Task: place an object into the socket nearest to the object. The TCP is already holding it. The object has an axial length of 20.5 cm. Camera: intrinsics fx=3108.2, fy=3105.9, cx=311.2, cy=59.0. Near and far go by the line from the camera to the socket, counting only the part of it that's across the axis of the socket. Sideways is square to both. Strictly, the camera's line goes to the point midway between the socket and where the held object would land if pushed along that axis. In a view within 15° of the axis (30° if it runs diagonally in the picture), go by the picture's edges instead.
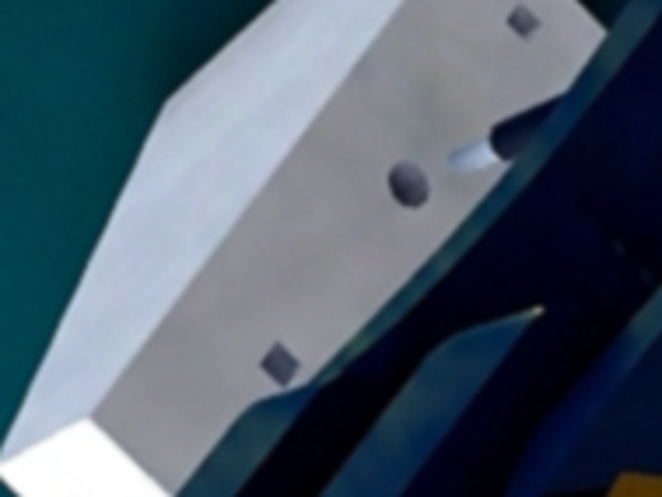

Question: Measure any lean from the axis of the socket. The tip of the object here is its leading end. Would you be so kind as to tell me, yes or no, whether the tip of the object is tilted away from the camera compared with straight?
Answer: Yes
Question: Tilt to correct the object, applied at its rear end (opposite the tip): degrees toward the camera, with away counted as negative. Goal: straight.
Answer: -10°
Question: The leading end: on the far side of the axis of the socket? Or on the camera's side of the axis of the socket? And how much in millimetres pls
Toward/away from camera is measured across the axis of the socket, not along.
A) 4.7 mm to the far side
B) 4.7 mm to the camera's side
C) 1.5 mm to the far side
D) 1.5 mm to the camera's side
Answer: A
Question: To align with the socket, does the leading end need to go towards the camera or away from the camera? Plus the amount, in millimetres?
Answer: Towards, 4.7 mm
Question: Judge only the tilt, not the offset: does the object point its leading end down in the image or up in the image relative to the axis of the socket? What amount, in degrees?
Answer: Up, 3°
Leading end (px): x=457, y=163
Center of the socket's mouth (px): x=408, y=185
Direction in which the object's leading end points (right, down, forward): [-0.43, 0.23, 0.87]
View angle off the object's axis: 31°
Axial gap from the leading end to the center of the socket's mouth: 2.5 mm
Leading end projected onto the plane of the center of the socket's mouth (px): x=443, y=171
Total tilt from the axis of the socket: 11°
